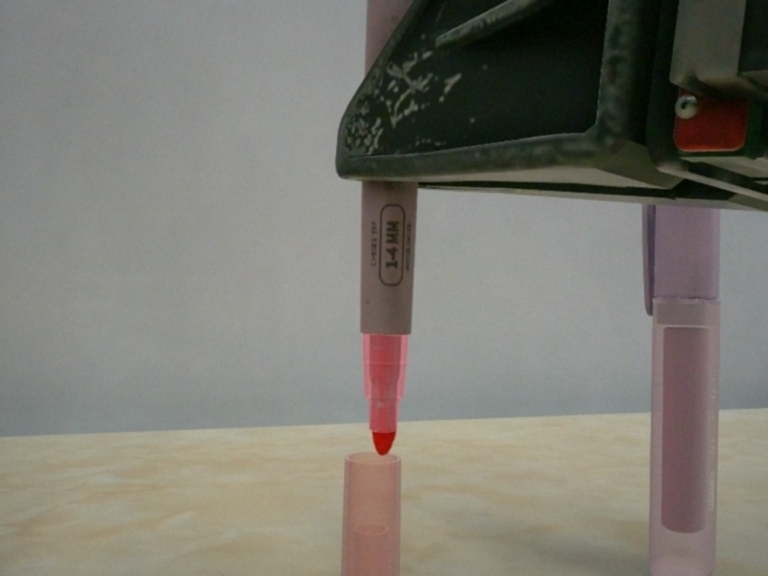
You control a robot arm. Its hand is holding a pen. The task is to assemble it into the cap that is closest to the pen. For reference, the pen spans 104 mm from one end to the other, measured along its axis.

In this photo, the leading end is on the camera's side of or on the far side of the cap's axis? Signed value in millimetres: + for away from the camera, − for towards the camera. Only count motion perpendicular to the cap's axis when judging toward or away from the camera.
-5.9

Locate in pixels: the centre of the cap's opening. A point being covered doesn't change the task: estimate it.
(373, 457)

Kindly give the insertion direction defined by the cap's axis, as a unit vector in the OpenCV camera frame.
[-0.02, 1.00, -0.01]

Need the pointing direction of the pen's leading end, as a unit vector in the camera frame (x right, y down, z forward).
[-0.03, 1.00, -0.01]

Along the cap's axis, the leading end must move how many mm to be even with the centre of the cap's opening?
1.7 mm

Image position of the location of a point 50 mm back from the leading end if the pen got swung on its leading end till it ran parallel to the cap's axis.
(387, 223)

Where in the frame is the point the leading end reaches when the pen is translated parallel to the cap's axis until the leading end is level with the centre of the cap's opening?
(382, 463)
